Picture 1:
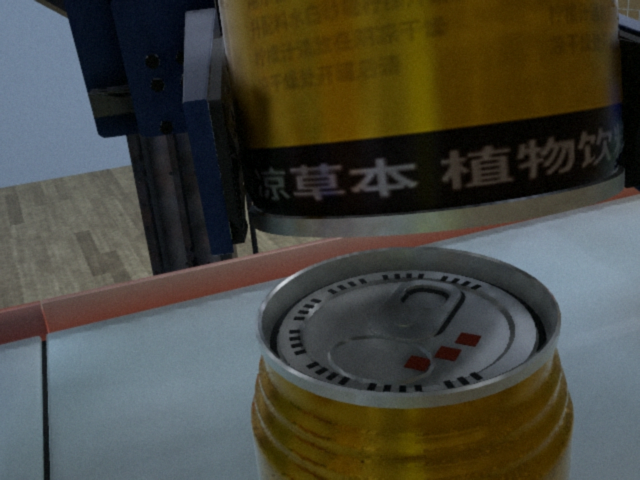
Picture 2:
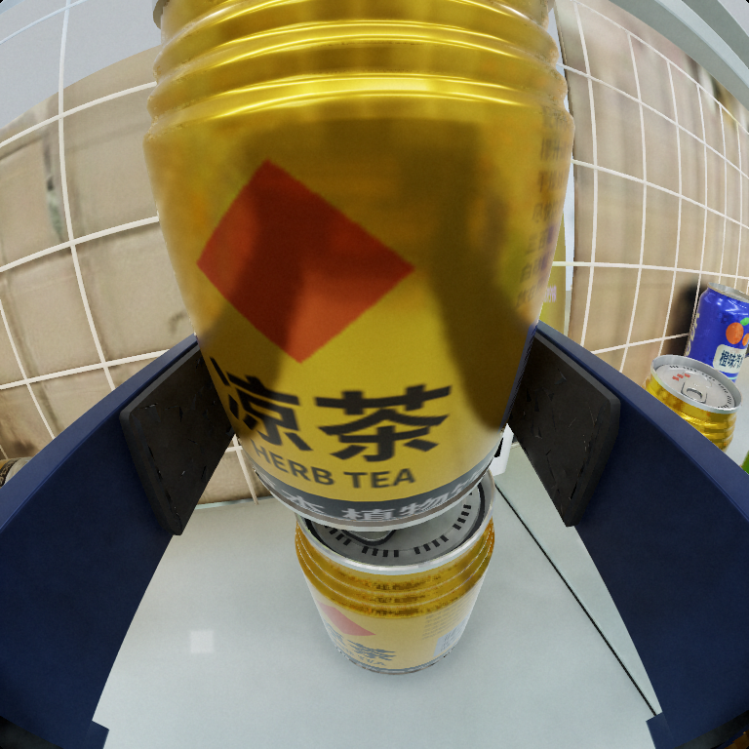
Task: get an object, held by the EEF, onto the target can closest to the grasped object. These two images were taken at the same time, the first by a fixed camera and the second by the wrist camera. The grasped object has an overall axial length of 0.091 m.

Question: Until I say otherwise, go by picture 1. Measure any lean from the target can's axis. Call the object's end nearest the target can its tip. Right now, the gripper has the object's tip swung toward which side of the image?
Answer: Right
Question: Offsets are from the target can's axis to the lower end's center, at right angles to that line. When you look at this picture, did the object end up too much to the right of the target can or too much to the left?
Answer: right
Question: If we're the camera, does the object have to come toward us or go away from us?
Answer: away from us
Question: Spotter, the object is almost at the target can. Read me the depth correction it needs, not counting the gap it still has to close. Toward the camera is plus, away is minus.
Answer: -1.4 mm
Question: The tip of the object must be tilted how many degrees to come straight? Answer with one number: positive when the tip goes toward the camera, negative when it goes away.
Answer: -12°
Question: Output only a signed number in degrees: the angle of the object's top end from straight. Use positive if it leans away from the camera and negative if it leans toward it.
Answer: 12
